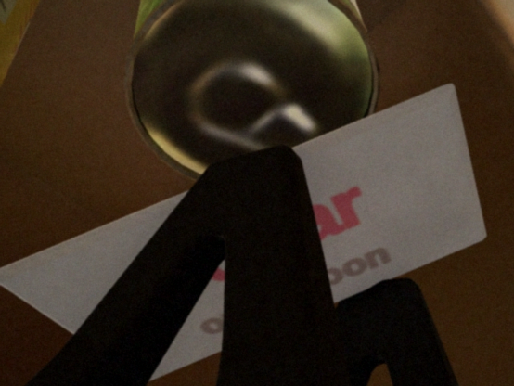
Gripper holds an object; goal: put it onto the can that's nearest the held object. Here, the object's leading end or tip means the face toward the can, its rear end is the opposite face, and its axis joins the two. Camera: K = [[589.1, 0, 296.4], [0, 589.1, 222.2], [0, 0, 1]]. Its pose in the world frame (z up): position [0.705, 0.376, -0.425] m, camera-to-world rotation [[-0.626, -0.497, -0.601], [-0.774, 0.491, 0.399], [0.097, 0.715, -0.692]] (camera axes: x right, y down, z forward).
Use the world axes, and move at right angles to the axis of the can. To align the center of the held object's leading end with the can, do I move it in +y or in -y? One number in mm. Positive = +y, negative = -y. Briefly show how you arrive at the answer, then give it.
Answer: Move right ≈ 0.3 mm, along [-0.61, -0.79, 0.00]
Move away from the camera ≈ -0.4 mm, along [-0.79, 0.61, 0.00]
y: 0.3 × -0.79 + -0.4 × 0.61 = -0.5 mm
Answer: -0.5
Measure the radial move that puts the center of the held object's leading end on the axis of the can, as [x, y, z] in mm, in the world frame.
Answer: [0.2, -0.5, 0.0]
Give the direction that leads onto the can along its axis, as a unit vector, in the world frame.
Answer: [0.00, 0.00, -1.00]
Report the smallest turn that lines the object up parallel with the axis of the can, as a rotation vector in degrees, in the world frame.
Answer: [-7, 6, 0]
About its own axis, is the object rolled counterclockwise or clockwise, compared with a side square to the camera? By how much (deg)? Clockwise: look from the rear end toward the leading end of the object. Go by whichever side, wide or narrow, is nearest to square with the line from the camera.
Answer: Counterclockwise, 11°
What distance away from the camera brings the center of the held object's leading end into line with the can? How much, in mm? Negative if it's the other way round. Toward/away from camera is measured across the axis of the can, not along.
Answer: -0.4
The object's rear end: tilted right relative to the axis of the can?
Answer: Yes
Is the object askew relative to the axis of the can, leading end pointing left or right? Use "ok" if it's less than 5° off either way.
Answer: Left
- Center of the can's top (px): [255, 99]
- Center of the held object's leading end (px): [266, 245]
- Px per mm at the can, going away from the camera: 3.8
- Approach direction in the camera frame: [-0.10, -0.72, 0.69]
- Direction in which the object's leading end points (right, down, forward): [-0.25, -0.70, 0.67]
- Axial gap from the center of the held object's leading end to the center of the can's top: 43.8 mm
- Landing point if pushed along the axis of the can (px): [254, 101]
